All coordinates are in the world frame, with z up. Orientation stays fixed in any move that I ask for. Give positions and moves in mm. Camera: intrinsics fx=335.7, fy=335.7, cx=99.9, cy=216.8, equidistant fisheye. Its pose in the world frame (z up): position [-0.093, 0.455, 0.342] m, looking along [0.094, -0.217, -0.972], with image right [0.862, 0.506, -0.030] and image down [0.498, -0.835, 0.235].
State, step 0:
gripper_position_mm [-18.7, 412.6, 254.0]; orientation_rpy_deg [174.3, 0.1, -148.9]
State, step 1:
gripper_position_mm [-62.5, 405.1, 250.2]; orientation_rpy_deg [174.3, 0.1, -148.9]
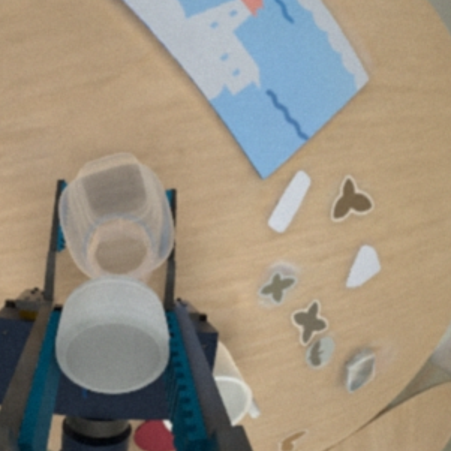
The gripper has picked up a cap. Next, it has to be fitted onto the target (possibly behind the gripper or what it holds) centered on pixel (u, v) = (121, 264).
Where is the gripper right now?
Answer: [-62.5, 405.1, 250.2]

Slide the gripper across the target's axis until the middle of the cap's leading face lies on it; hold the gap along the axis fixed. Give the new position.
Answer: [-63.6, 413.4, 250.2]

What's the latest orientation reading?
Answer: [174.3, 0.1, -148.9]

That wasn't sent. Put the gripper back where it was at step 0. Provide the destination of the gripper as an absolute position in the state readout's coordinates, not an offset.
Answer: [-18.7, 412.6, 254.0]

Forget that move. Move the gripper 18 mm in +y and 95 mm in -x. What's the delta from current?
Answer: [-95.0, 18.0, 0.0]
